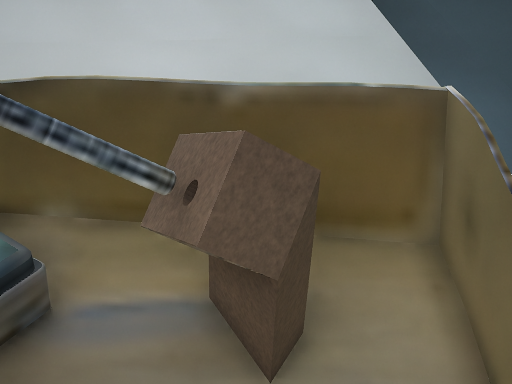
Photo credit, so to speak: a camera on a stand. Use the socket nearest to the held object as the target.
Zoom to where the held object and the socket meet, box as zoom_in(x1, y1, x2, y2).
zoom_in(80, 90, 220, 230)
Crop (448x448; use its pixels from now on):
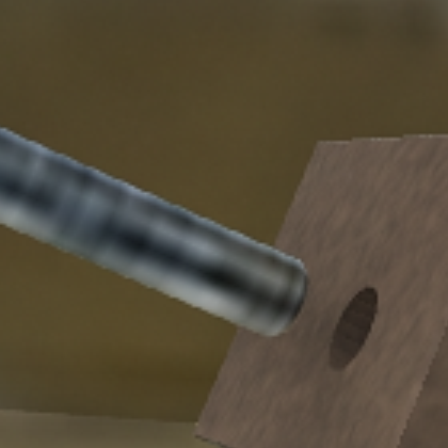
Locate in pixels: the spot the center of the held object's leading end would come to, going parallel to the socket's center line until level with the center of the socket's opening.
(346, 327)
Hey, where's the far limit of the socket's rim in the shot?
(338, 321)
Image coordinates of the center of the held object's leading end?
(293, 303)
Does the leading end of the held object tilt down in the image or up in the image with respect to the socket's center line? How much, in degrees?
Up, 1 degree
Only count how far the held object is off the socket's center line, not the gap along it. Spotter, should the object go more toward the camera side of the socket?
Yes
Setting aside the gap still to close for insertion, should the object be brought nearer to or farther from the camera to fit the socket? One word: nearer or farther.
nearer
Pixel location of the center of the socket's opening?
(352, 328)
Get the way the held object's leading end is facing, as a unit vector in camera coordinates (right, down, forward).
[0.84, 0.38, 0.38]
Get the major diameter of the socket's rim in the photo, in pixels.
93 px
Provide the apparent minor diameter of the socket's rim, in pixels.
33 px
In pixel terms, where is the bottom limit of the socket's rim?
(333, 371)
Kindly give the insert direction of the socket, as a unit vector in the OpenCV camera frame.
[0.81, 0.39, 0.44]
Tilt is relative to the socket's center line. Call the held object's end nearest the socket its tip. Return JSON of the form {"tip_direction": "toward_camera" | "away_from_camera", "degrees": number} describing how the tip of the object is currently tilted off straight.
{"tip_direction": "toward_camera", "degrees": 4}
